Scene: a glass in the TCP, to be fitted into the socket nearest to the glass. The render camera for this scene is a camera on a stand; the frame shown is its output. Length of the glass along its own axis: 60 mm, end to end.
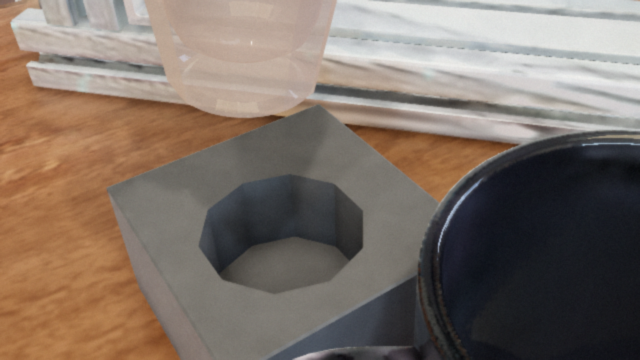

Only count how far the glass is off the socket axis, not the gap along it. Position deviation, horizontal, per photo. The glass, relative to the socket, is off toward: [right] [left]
Left
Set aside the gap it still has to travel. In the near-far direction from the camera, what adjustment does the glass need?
Move it nearer the camera.
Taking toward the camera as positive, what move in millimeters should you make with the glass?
3.5 mm
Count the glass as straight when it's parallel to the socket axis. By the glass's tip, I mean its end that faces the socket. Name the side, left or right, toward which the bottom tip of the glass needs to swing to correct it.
right
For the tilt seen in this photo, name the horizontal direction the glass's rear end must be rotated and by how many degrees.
Left, 5.6°
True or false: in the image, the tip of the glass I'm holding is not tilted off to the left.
False
